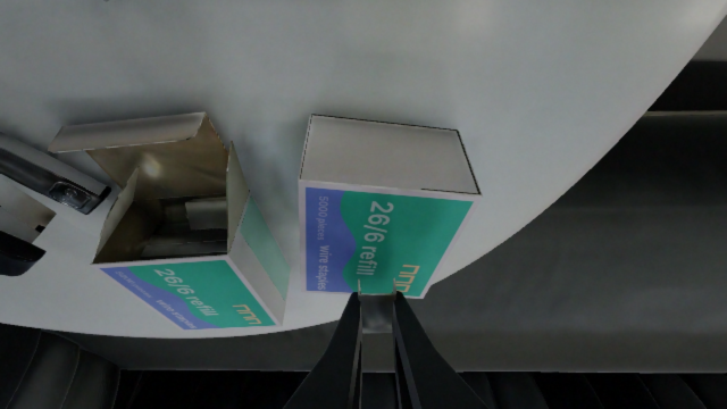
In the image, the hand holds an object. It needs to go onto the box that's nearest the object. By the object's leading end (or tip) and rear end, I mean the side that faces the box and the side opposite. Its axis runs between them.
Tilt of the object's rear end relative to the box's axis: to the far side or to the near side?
Near side
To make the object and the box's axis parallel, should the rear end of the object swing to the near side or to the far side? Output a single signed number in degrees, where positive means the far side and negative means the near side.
2
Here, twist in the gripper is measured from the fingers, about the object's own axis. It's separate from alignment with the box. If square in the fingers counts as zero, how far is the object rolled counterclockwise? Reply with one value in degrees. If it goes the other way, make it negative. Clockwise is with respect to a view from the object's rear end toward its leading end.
0
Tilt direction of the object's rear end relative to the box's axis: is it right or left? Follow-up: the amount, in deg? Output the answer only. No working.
0 degrees
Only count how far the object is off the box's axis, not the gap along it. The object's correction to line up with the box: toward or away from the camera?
Toward
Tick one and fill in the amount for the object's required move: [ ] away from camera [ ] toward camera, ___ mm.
Toward camera, 14.4 mm
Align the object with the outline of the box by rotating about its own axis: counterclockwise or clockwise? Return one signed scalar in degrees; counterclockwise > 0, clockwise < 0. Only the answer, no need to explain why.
-9
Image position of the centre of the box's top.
(375, 253)
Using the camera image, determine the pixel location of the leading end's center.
(376, 300)
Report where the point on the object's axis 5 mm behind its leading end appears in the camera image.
(377, 313)
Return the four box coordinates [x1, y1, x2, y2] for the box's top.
[296, 179, 485, 299]
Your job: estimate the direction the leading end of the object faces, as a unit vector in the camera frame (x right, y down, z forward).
[-0.01, -0.72, 0.70]
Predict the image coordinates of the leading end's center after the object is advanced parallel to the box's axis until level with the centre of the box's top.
(375, 274)
